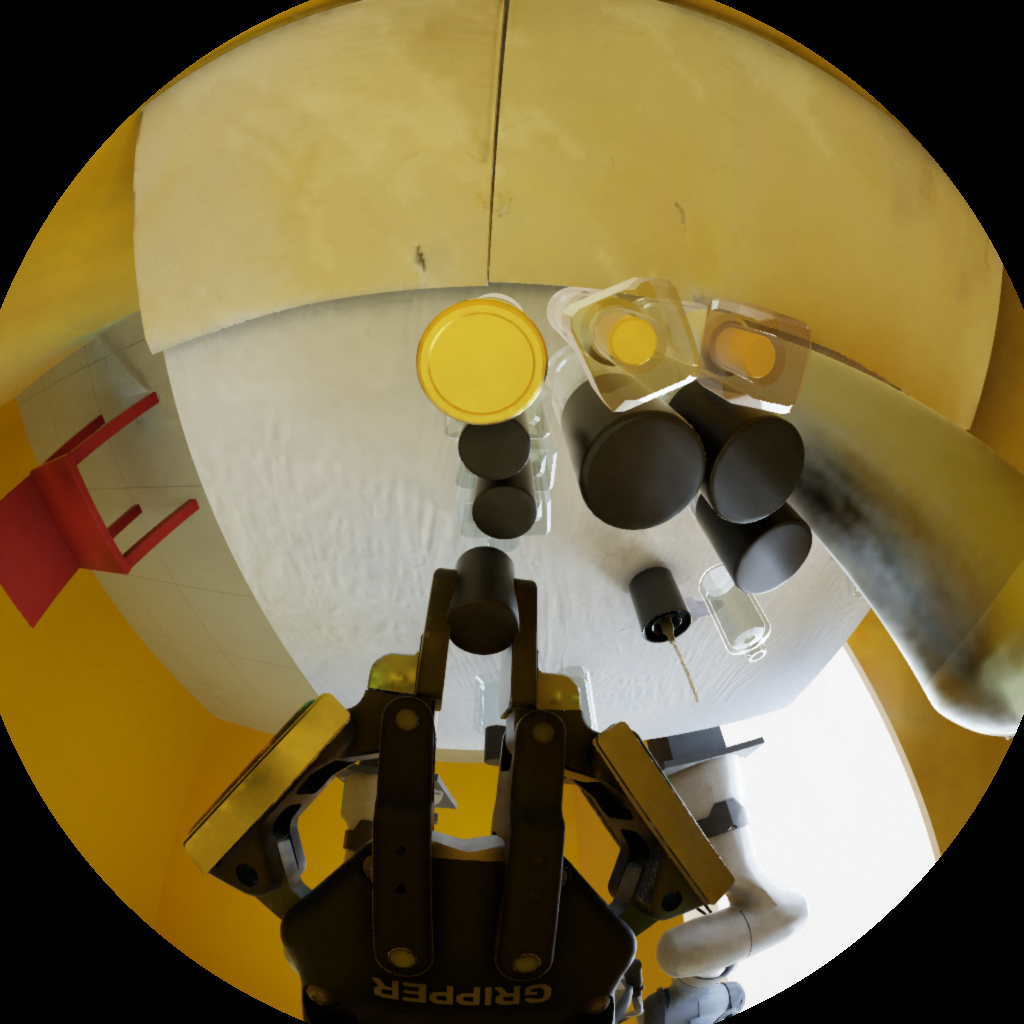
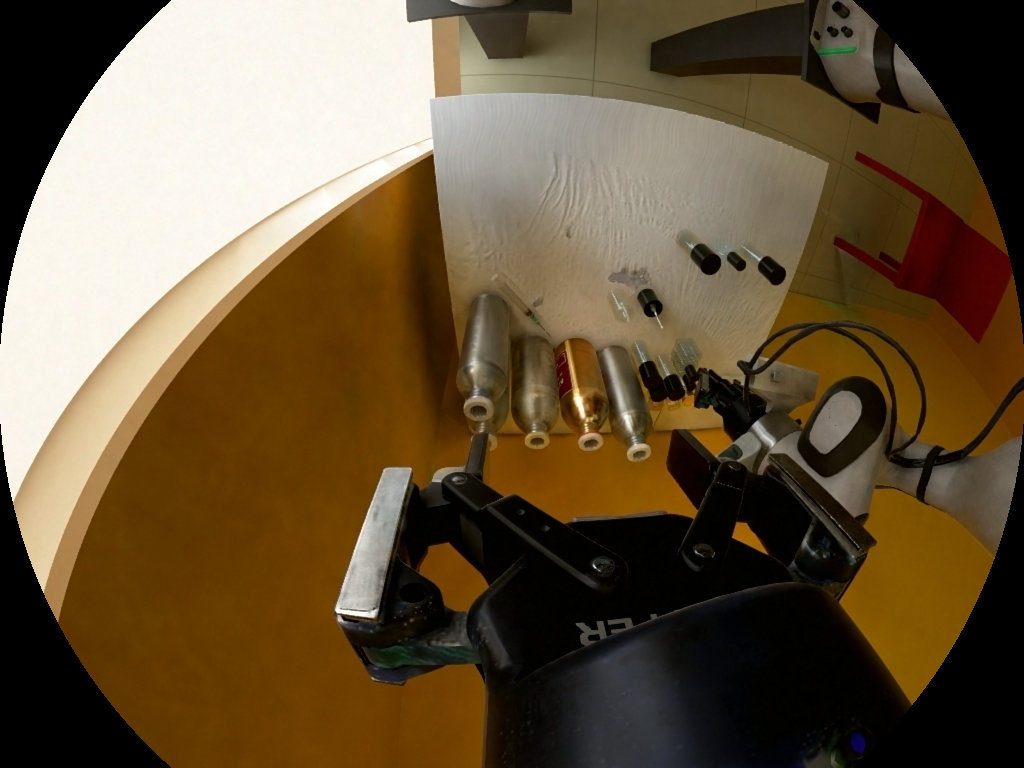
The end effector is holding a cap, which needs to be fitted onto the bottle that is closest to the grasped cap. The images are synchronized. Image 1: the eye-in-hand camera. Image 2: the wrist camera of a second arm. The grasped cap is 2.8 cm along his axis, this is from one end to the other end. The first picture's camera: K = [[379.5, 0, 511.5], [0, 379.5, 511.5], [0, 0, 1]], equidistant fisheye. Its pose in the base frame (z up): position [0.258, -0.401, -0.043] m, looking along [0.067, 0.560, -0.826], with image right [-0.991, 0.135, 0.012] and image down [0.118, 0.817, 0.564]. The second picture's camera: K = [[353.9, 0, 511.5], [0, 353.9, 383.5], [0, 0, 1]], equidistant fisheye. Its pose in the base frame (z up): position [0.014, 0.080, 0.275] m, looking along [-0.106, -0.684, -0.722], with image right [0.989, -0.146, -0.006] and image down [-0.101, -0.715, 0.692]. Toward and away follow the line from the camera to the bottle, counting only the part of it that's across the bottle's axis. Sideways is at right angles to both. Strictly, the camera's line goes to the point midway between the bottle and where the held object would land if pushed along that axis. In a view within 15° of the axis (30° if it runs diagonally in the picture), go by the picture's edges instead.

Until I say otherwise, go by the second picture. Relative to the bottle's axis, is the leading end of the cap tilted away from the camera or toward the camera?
toward
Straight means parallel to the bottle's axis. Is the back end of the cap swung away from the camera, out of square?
Yes
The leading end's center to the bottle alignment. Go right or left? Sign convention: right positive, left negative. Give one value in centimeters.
-0.4
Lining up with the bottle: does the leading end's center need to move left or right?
left
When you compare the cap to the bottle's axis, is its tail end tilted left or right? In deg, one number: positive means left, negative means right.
8
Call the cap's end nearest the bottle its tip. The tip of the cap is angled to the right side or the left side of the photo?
It is angled to the right side.
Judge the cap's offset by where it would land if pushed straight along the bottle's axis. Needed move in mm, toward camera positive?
5 mm
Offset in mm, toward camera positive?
-5 mm
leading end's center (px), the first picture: x=484, y=572
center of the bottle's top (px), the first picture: x=503, y=539
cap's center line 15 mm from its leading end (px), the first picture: x=483, y=601
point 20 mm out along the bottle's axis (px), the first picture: x=503, y=578
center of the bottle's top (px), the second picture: x=695, y=363
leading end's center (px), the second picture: x=701, y=371
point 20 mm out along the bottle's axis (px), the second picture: x=699, y=371
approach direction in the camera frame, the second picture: [0.01, -0.69, 0.72]
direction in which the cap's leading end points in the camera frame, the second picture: [0.03, -0.81, 0.59]
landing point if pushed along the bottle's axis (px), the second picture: x=698, y=364
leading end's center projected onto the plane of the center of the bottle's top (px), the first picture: x=487, y=536
